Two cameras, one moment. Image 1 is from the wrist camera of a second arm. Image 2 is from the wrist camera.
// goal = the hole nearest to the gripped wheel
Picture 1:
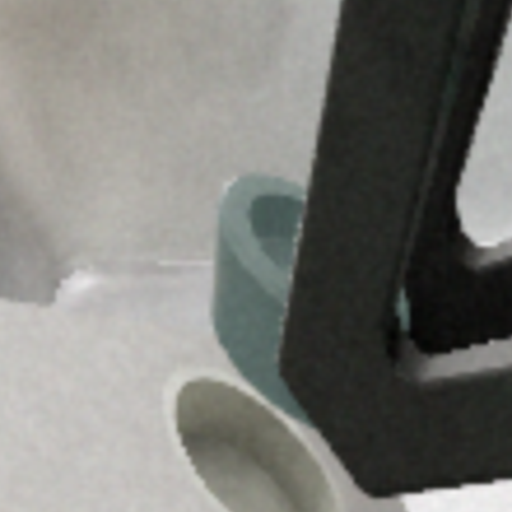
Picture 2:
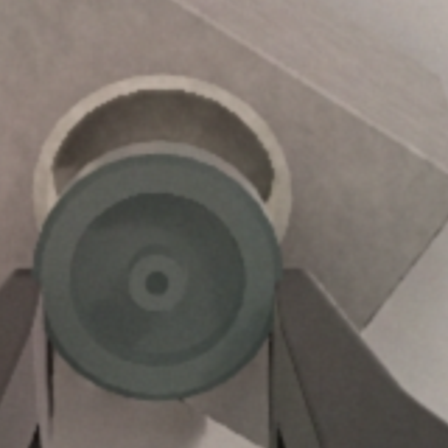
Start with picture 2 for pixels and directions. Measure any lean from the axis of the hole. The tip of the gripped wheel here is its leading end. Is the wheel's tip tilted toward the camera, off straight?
No.

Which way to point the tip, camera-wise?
Toward the camera.

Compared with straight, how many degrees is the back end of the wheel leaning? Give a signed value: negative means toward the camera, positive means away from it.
-14.6°
